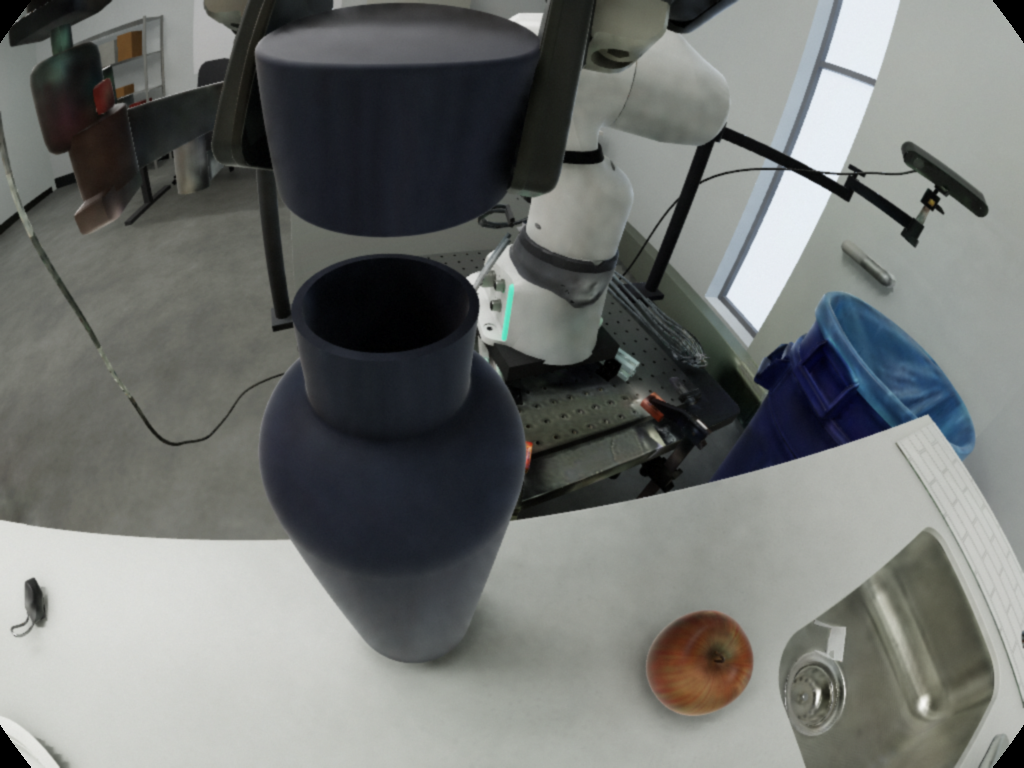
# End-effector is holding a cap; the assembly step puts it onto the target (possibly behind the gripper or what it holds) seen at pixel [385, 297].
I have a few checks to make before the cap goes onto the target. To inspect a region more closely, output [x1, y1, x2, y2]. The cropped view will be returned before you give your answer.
[130, 0, 650, 520]
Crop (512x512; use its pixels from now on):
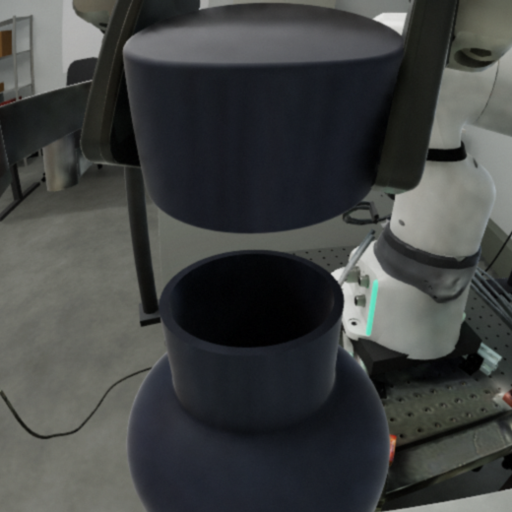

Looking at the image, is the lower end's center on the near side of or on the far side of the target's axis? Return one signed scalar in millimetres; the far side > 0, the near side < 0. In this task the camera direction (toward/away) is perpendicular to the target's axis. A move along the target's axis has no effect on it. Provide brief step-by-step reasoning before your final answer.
Lower end at (260, 161), target at (251, 292)
Gap along the axis ≈ 23.8 mm
Pushed straight on, it lands at (257, 270)
Its miss has a component of 22.2 px to the far side
Scale that way ≈ 2.62 px/mm
Offset = 22.2 / 2.62 = 8.5 mm
Answer: 8.5

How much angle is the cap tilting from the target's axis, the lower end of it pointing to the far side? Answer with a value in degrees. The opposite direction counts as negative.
16

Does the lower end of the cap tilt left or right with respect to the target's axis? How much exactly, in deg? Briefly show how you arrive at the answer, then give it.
Lower end at (260, 161)
20 mm back along its center line: (264, 60)
If it were straight, that would be at (269, 55)
The difference has a component of 4.8 px left
At about 6.18 px/mm, that's 4.8 / 6.18 = 0.8 mm
Its tail end leans asin(0.8 / 20) = 2° that way, so its lower end points right
Answer: Right, 2°
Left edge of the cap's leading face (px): (147, 169)
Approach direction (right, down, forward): [-0.17, 0.70, 0.69]
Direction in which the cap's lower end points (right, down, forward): [-0.19, 0.48, 0.86]
